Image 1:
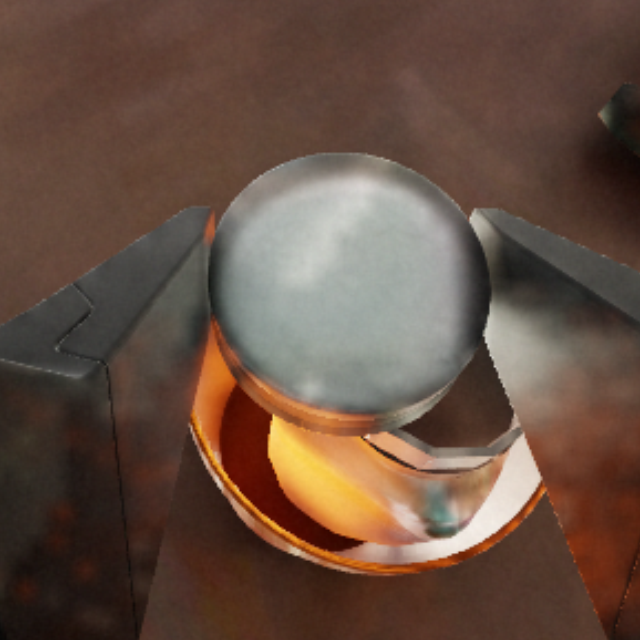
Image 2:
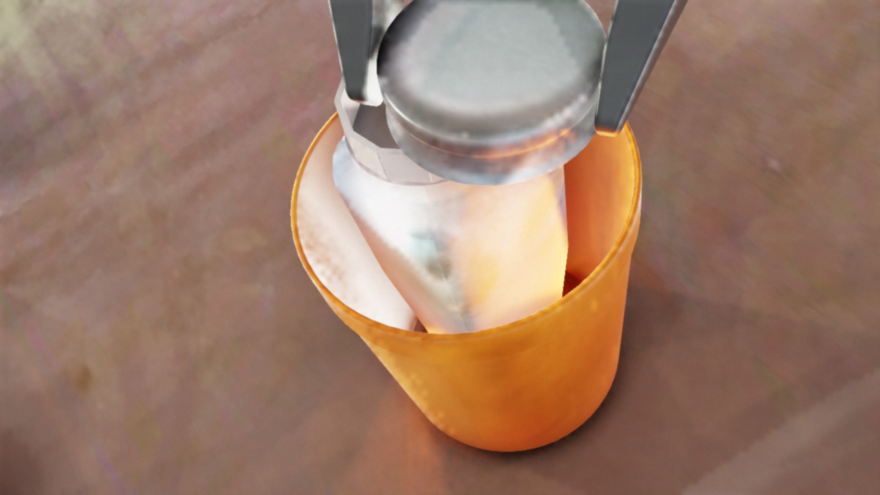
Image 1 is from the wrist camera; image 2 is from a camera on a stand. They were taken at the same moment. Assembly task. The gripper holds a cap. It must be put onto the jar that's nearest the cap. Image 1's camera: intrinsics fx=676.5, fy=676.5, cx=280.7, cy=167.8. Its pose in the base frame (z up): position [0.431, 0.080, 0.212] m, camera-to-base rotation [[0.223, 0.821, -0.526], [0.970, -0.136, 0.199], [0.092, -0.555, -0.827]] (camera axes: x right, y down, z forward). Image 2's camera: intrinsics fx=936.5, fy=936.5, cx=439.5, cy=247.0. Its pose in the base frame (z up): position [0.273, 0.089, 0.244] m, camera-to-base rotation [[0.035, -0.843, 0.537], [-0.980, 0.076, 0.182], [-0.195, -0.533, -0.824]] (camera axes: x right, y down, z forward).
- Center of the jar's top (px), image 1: (443, 344)
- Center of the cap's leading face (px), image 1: (341, 300)
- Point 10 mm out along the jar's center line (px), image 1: (462, 321)
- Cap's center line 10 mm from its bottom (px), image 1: (347, 274)
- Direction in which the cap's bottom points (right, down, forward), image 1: [-0.02, 0.55, 0.84]
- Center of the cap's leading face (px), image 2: (495, 97)
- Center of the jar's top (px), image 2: (420, 85)
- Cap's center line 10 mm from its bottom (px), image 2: (491, 60)
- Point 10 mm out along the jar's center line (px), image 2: (409, 51)
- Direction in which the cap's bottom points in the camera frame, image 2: [0.13, 0.53, 0.84]
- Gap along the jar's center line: 4 mm
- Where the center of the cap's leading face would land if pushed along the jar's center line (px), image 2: (498, 111)
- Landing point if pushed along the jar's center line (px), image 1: (336, 310)
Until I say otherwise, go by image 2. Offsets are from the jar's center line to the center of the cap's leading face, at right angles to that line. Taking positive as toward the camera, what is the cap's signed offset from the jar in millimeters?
+12 mm
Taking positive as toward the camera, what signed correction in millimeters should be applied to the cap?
-12 mm
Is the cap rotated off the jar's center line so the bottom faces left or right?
Left
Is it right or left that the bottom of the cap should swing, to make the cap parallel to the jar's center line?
Right
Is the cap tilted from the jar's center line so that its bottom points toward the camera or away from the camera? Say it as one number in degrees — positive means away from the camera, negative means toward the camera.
1
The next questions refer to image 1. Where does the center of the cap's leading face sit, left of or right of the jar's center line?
Left
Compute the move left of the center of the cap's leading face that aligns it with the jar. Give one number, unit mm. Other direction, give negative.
-18
